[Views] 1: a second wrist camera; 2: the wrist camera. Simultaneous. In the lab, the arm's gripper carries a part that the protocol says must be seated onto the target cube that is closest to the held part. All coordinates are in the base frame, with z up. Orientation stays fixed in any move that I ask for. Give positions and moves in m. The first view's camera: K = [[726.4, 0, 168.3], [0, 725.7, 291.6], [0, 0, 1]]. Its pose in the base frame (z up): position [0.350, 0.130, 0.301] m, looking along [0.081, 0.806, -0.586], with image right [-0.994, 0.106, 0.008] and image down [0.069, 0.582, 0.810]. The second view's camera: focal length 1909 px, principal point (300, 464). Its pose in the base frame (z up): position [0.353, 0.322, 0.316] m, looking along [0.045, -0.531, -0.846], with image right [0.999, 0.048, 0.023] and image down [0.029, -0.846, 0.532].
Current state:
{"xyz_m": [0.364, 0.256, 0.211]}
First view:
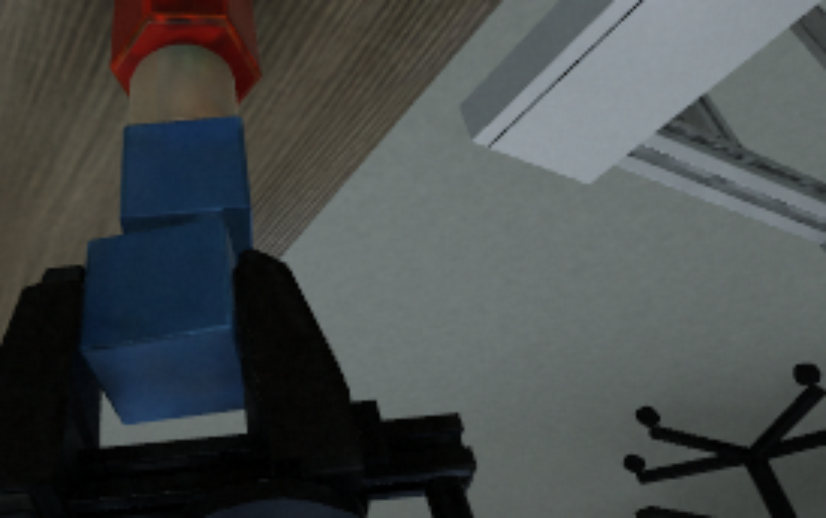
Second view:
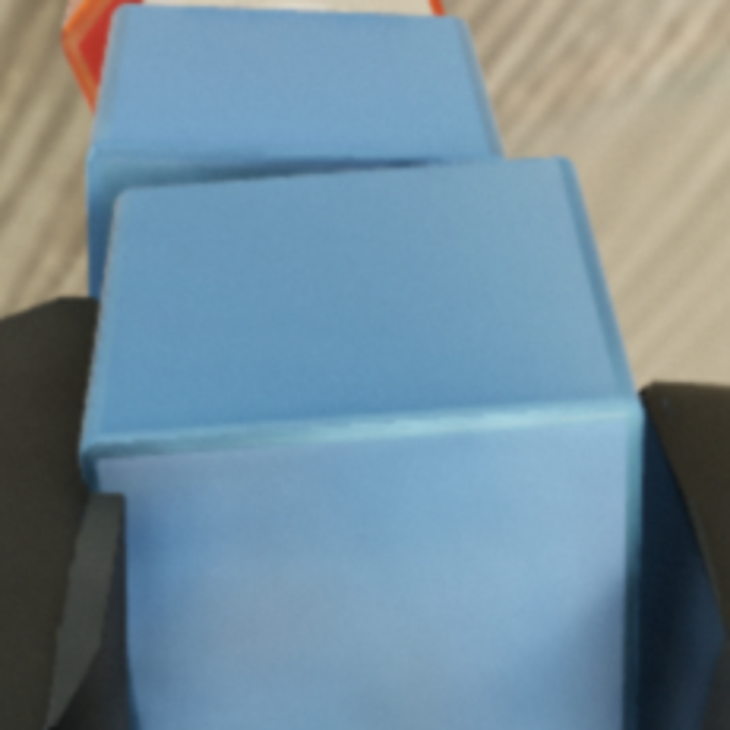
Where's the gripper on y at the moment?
0.256
